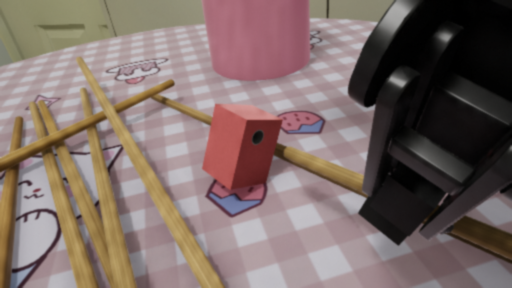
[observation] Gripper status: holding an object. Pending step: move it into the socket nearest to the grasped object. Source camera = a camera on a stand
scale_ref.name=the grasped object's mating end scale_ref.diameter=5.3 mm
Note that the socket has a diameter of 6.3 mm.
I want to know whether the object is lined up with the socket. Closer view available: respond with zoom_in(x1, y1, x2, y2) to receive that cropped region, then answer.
zoom_in(240, 70, 360, 190)
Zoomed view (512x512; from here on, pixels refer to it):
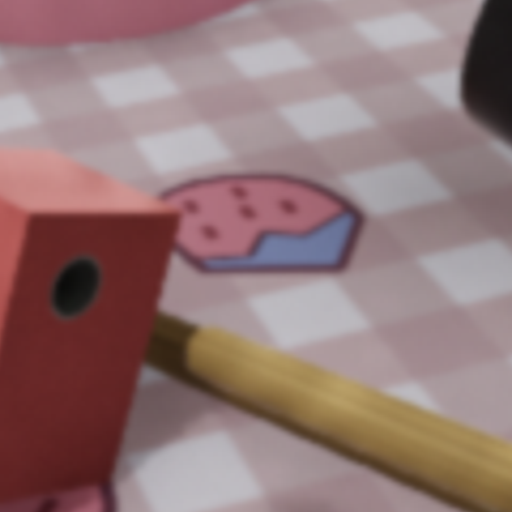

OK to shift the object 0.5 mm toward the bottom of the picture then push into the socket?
Not yet. Tilt the object's back end 4 deg toward the bottom of the picture and 3 deg away from the viewer, pivoting on its leading end. Then make that move, and slide it straight in.

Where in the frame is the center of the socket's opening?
(76, 287)

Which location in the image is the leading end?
(198, 347)

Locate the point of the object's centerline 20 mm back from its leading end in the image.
(366, 418)

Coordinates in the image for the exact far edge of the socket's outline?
(93, 297)

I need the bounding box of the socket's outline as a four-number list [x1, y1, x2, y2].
[53, 258, 98, 316]

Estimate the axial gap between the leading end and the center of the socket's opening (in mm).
17.2

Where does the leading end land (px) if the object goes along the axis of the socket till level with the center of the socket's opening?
(79, 283)

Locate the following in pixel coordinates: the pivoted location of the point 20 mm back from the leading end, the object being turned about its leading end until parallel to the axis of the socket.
(363, 436)

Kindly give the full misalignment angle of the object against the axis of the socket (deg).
5
